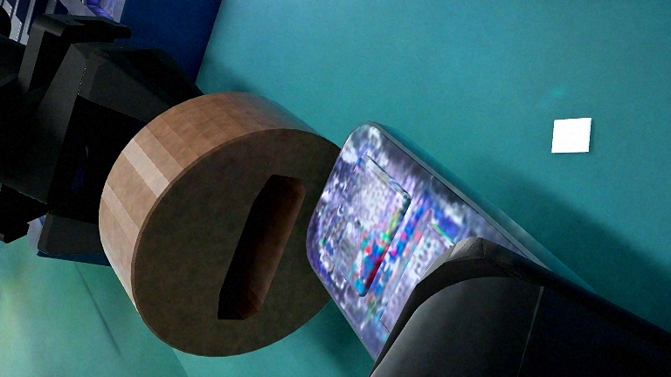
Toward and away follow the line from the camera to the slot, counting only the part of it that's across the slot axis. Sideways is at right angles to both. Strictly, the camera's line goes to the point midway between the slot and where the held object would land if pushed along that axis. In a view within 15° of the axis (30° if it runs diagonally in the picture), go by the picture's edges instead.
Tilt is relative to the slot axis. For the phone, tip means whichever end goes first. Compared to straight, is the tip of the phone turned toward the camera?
No
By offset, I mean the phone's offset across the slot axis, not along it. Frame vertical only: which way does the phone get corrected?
Toward the bottom
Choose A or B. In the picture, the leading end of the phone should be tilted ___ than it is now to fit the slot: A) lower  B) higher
A
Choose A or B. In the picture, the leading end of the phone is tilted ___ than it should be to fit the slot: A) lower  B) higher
B
